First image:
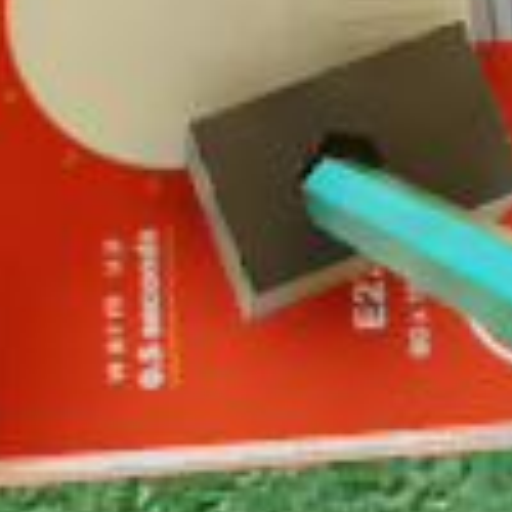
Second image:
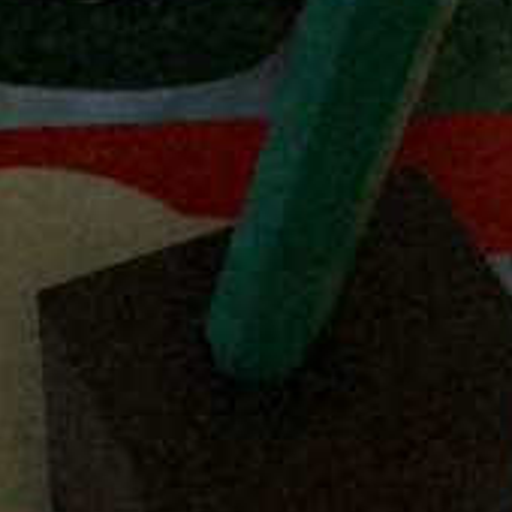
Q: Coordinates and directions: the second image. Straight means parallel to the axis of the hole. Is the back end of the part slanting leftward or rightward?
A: It slants rightward.
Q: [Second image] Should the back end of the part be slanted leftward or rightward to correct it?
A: It should be slanted leftward.
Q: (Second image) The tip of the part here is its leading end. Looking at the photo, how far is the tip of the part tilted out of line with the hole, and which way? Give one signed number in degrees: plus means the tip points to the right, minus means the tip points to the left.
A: -8°
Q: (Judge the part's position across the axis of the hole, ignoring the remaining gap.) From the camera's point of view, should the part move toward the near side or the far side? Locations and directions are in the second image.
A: Toward the far side.
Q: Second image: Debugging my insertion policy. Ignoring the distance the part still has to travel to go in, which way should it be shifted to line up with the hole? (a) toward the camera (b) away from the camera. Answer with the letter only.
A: b
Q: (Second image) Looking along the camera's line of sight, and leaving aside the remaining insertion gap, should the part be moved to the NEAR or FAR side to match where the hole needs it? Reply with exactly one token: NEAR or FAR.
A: FAR
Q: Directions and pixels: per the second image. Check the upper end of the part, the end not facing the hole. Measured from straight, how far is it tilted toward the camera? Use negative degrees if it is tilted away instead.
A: 13°
